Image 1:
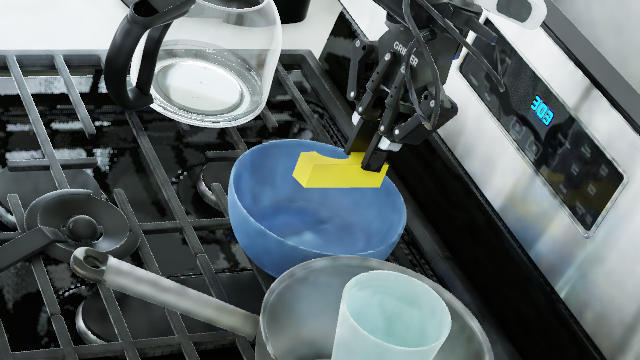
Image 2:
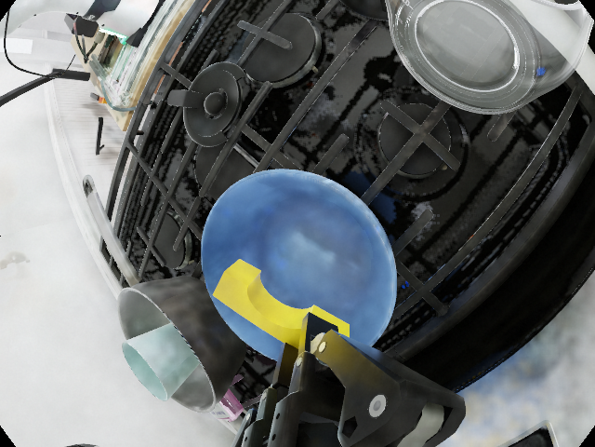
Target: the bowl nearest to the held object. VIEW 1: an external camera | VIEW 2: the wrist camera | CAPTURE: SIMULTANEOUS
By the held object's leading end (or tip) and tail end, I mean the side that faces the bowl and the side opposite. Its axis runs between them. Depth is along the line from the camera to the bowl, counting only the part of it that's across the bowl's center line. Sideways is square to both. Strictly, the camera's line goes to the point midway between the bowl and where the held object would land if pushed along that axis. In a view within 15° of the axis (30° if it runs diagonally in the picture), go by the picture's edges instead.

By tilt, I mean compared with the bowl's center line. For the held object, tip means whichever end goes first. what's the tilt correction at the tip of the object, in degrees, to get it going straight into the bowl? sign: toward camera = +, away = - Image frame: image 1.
-11.3°
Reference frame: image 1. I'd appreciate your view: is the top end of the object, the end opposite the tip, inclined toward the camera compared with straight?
No
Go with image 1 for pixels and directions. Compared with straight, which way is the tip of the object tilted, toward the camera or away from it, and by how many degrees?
Toward the camera, 11.3°
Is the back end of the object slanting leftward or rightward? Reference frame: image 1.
It slants rightward.
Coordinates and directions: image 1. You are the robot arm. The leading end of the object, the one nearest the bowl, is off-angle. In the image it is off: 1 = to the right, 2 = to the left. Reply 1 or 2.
2
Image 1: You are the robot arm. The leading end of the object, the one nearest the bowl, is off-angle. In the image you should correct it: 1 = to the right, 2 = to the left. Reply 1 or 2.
1
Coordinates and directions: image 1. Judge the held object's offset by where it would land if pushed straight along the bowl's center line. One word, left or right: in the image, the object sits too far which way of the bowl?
right
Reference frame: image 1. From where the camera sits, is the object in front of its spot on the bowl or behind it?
behind
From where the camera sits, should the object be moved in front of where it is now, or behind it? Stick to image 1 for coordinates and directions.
in front
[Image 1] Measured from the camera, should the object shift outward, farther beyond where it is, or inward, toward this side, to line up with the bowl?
Inward
